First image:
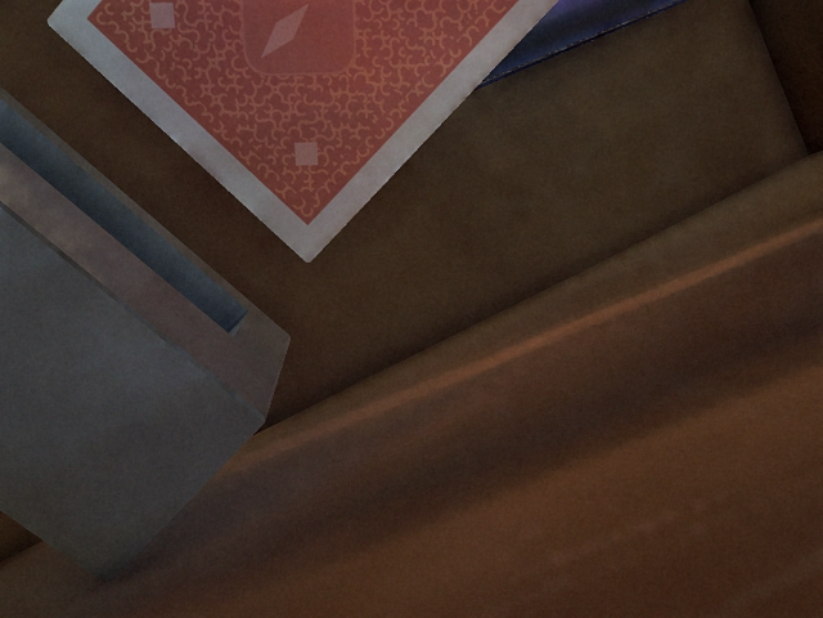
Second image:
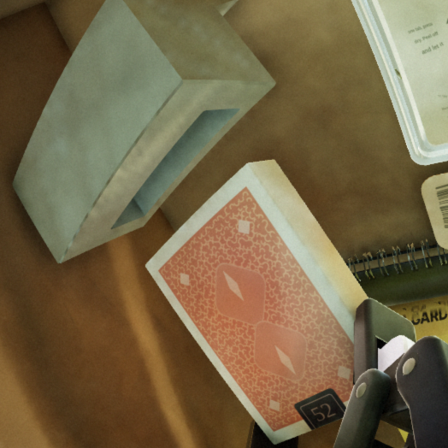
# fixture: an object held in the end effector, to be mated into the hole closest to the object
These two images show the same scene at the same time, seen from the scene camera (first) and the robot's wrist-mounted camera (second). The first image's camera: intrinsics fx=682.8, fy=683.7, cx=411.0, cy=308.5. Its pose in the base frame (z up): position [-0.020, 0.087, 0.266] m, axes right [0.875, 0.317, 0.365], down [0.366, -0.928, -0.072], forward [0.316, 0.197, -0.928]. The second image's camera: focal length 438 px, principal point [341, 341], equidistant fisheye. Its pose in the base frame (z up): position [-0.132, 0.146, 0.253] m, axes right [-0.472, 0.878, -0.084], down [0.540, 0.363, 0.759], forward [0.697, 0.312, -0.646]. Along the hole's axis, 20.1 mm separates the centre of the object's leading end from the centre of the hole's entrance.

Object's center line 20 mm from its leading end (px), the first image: [259, 75]
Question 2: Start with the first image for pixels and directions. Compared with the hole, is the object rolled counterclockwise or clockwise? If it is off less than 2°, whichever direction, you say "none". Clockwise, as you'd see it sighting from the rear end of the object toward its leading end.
Clockwise
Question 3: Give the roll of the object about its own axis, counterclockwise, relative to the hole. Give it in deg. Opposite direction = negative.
-3
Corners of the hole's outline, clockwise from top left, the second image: [203, 110], [241, 108], [144, 216], [109, 230]
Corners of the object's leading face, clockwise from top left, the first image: [43, 21], [88, 36], [317, 251], [307, 265]
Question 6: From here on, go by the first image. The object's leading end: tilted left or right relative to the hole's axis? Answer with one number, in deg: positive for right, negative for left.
0
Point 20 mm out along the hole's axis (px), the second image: [197, 213]
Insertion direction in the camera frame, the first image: [-0.69, 0.71, 0.12]
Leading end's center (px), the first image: [195, 148]
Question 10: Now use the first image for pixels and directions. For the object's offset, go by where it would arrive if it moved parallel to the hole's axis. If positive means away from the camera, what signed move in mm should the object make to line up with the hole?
-5.7 mm
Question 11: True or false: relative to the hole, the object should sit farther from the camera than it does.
False
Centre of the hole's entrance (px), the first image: [110, 212]
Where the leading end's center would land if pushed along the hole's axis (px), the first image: [132, 219]
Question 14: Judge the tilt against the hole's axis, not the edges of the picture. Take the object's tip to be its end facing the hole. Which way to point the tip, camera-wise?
Toward the camera.
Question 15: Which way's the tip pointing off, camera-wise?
Away from the camera.
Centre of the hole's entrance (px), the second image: [168, 171]
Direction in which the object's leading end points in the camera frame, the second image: [-0.55, -0.81, -0.19]
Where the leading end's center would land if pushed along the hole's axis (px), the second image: [174, 173]
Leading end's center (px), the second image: [203, 213]
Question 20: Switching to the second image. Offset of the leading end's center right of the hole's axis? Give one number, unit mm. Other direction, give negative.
1.6
